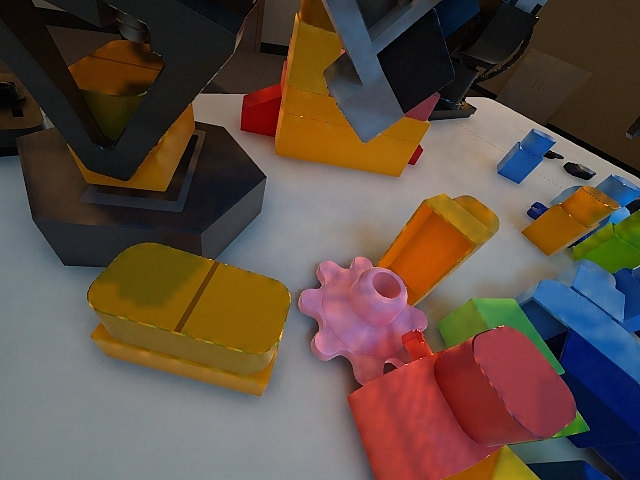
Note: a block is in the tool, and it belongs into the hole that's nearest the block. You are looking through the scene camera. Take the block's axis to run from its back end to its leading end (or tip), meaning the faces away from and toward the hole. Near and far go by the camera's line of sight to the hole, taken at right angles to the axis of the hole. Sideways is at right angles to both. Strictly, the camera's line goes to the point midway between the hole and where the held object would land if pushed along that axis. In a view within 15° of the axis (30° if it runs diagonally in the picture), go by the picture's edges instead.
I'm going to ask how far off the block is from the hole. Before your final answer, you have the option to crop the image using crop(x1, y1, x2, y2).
crop(40, 20, 280, 260)
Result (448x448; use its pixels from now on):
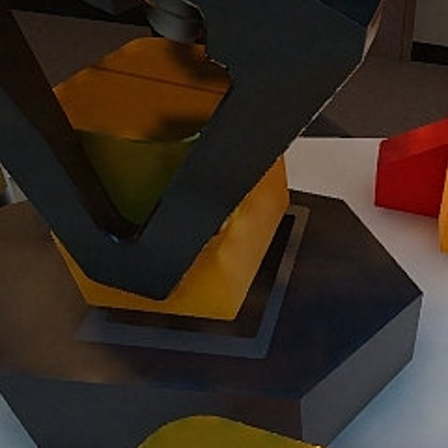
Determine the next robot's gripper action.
Tilt the block's back end 3.1° right, pivoting on its leading end. Twist it 2.6° counterclockwise, as seen from its back end. Move the block 2.0 mm right and 1.2 mm towards the camera. Then slide it straight in.
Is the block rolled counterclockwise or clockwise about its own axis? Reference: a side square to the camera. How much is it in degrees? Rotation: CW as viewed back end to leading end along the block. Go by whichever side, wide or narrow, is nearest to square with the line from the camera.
clockwise, 23.9°
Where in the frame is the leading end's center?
(206, 243)
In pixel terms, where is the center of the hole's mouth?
(217, 259)
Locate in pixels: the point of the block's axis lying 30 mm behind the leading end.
(174, 127)
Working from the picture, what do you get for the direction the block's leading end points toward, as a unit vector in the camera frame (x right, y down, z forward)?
[-0.23, 0.65, 0.72]
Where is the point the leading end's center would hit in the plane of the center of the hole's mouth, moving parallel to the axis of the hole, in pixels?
(208, 256)
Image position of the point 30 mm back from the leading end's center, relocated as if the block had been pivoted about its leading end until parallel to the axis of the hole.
(183, 129)
